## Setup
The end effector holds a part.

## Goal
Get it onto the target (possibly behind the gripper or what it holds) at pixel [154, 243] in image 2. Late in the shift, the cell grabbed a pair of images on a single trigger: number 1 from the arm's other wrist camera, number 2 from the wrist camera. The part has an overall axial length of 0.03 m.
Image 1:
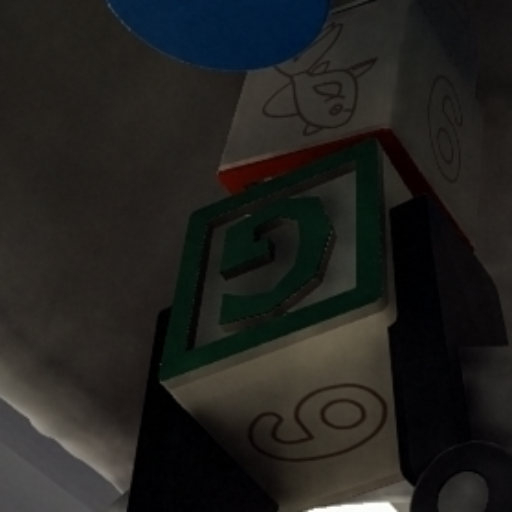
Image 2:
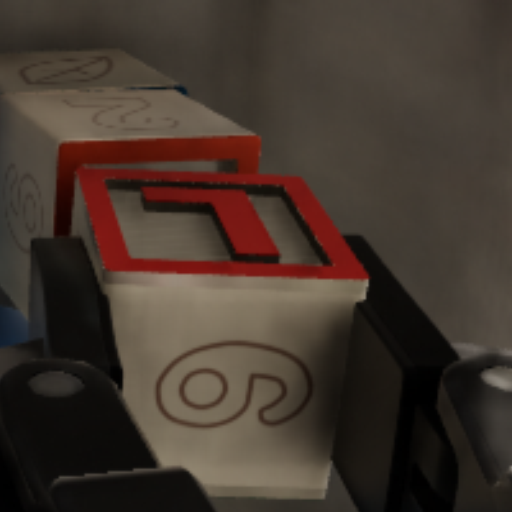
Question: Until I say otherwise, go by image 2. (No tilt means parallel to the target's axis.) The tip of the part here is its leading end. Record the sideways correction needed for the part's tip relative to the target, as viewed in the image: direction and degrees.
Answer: Left, 12.6°
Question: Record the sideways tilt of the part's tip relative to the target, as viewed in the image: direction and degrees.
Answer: Right, 12.6°
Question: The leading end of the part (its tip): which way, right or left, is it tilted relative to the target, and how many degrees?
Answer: Right, 12.6°
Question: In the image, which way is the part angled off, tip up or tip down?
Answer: Tip up
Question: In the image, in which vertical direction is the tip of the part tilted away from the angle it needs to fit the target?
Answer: Up
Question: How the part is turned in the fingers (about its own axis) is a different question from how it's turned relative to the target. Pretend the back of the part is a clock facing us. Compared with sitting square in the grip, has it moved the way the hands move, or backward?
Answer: It has moved the way the hands move, 2.7°.
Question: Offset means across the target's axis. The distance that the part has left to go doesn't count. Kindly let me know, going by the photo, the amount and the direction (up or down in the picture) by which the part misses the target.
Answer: Down, 2 mm
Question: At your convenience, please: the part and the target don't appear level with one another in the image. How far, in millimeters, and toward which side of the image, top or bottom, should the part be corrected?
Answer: Toward the top, 2 mm
